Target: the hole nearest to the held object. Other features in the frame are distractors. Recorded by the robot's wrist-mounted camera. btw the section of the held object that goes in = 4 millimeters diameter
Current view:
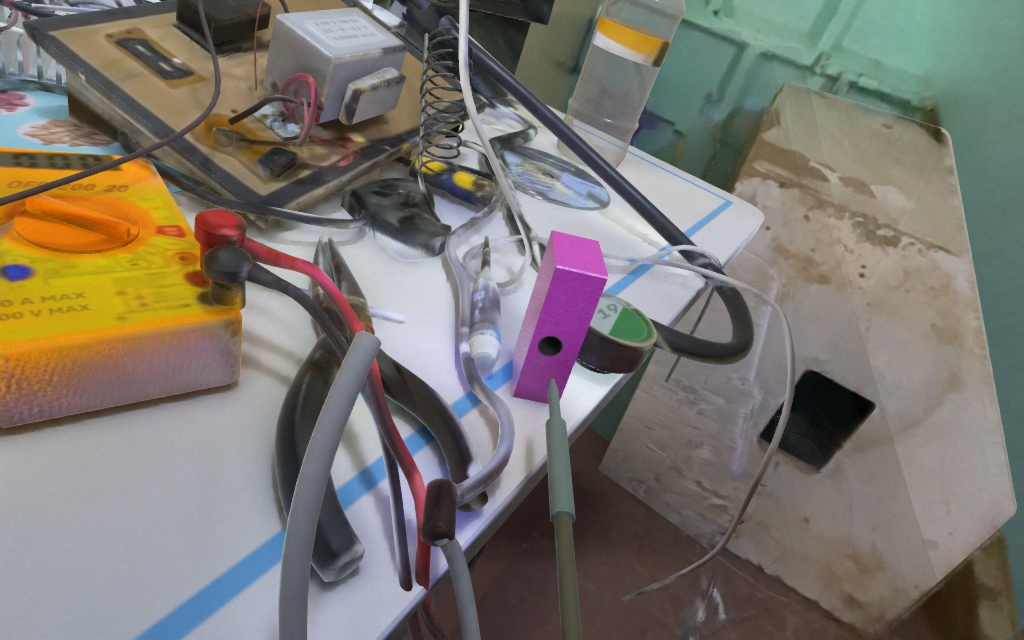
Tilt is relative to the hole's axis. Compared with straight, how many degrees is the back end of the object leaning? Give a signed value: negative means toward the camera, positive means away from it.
-3°
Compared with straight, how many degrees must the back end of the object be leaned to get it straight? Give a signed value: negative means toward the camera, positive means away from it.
+3°
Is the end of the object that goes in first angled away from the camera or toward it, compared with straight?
away
